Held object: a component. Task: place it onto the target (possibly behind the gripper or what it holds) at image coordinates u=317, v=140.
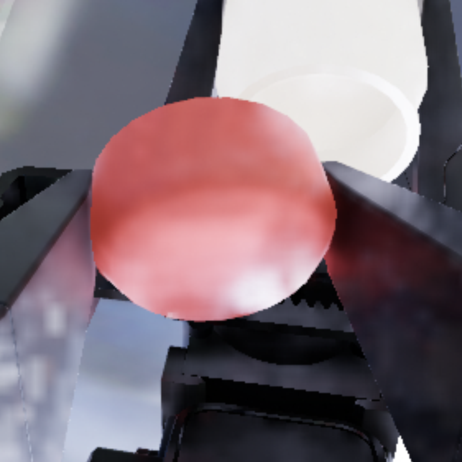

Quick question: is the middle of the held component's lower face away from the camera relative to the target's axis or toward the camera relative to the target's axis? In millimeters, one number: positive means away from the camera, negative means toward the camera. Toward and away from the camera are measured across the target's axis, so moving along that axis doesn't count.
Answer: 7.8

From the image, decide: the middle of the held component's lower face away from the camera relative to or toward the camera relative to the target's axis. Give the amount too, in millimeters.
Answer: away, 7.8 mm

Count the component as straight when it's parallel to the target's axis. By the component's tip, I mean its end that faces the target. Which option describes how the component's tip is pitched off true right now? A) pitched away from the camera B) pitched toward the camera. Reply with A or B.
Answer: A

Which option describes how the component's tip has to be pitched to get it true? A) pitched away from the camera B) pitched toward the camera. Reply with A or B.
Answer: B

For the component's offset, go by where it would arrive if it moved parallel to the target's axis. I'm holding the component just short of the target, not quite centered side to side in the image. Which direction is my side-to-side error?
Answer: Leftward.

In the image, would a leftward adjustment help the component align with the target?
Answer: No

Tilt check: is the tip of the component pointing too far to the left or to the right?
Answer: left

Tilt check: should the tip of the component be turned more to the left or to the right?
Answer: right

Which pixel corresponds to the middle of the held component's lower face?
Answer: (205, 187)

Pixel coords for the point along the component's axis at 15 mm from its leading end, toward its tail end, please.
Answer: (215, 253)

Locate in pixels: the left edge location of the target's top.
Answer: (221, 132)

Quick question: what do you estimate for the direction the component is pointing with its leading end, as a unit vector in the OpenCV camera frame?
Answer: [-0.07, -0.66, 0.75]

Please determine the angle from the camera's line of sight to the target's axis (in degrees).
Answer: 45 degrees

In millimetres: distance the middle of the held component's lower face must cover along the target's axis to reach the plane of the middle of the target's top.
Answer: 6.9 mm

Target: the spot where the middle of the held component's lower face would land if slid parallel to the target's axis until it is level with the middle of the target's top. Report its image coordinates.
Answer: (210, 160)
